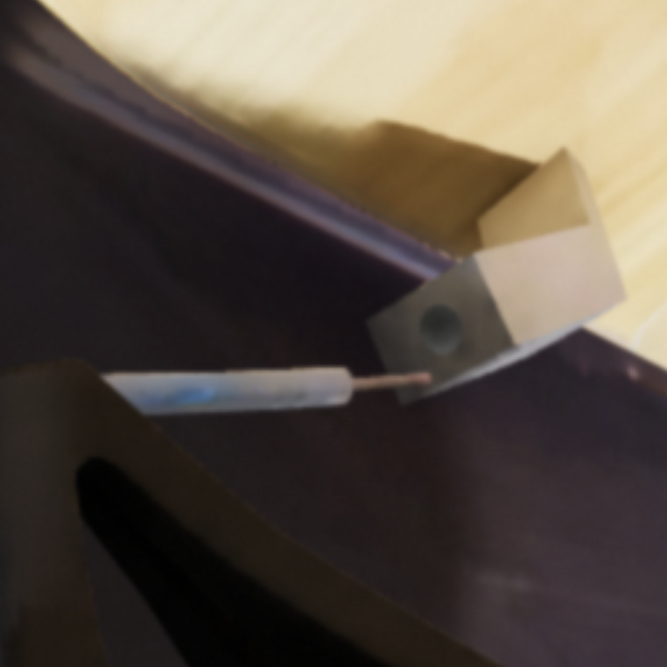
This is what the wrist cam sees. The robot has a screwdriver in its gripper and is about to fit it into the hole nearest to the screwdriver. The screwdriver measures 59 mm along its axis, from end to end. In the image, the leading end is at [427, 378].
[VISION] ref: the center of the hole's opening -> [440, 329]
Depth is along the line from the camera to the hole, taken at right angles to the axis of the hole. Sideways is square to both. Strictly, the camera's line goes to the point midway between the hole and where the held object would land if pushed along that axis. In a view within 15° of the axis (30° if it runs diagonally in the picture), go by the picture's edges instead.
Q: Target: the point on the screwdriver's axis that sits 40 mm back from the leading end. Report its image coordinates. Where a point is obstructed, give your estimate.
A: [173, 393]
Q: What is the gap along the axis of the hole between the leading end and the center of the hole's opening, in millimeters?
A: 9.7 mm
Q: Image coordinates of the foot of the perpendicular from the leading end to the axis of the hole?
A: [403, 340]
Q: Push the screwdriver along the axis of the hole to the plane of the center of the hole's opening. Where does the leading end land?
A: [463, 365]
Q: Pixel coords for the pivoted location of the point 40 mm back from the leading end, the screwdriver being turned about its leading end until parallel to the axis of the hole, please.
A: [230, 442]
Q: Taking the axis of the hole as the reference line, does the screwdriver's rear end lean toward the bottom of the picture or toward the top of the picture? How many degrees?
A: up, 12°
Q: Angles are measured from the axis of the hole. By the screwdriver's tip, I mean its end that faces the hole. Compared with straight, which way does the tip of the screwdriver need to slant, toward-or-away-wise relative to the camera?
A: Away from the camera
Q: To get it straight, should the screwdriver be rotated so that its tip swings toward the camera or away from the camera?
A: Away from the camera
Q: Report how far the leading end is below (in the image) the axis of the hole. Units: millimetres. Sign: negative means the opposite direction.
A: +6.7
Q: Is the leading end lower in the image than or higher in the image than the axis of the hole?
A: lower
